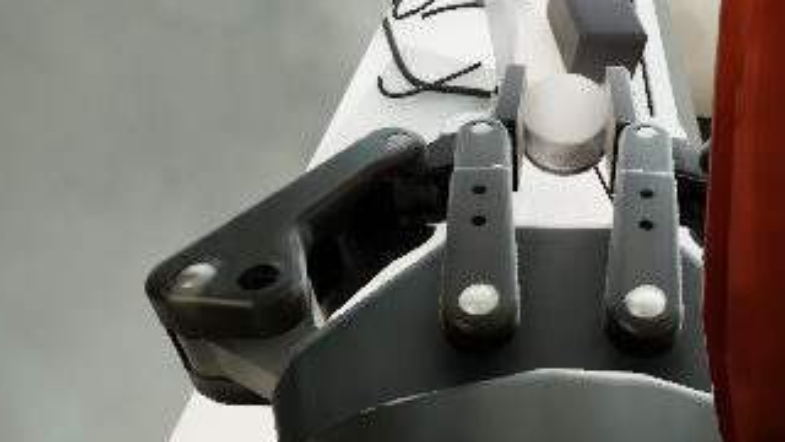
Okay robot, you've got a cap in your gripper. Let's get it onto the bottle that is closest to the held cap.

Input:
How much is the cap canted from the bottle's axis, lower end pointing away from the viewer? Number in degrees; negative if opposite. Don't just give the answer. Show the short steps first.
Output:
If it were straight, the cap would be seen about 46° from end-on
It's seen about 34° from end-on
Its rear end leans 46 - 34 = 12° toward the viewer, so its lower end points away from the viewer
So: 12
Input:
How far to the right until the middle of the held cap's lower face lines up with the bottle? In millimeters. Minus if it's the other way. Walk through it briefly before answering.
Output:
Lower end at (564, 138), bottle at (550, 211)
Gap along the axis ≈ 35.4 mm
Pushed straight on, it lands at (550, 211)
Its miss has a component of 0.3 px to the left
Scale that way ≈ 2.88 px/mm
Offset = 0.3 / 2.88 = 0.1 mm
So: 0.1
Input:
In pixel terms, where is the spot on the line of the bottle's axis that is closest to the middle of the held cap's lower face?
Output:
(564, 139)
